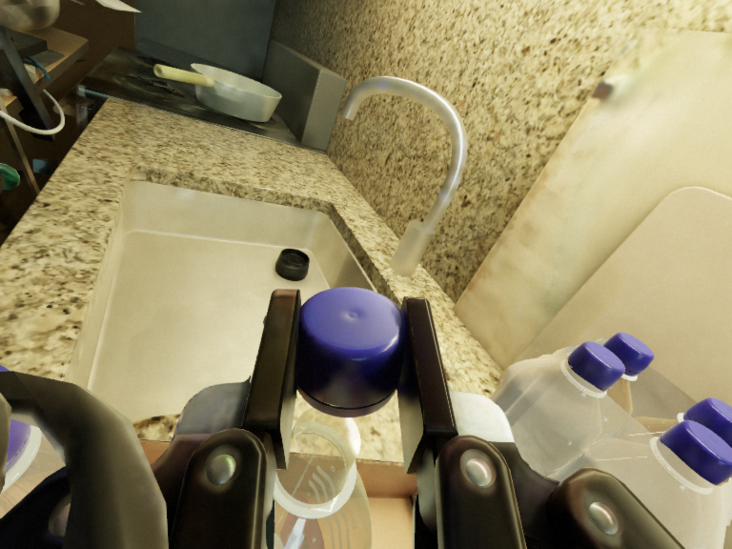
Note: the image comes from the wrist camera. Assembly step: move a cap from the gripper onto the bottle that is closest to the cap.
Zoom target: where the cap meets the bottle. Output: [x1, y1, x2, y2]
[150, 259, 440, 549]
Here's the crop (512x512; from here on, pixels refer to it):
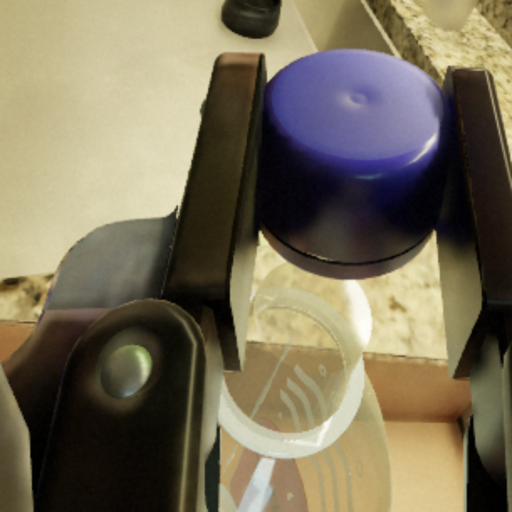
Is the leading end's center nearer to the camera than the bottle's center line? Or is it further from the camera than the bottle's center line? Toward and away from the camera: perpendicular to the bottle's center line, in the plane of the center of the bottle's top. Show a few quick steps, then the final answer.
Leading end at (346,202), bottle at (314,310)
Gap along the axis ≈ 29.4 mm
Pushed straight on, it lands at (295,307)
Its miss has a component of 7.1 px nearer to the camera
Scale that way ≈ 4.82 px/mm
Offset = 7.1 / 4.82 = 1.5 mm
Final answer: Nearer
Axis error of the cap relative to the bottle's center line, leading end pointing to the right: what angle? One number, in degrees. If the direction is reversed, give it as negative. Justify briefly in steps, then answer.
Leading end at (346,202)
20 mm back along its center line: (357,107)
If it were straight, that would be at (390,112)
The difference has a component of 31.6 px to the left
At about 6.87 px/mm, that's 31.6 / 6.87 = 4.6 mm
Its tail end leans asin(4.6 / 20) = 13° that way, so its leading end points to the right
Final answer: 13
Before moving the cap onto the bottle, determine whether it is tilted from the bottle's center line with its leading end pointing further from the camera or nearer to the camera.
Further
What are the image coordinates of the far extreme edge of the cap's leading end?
(375,144)
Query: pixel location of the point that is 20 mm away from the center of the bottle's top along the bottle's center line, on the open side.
(349,243)
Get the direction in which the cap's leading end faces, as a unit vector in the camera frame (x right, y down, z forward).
[-0.11, 0.84, 0.53]
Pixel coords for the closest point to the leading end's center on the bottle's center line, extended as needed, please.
(368,207)
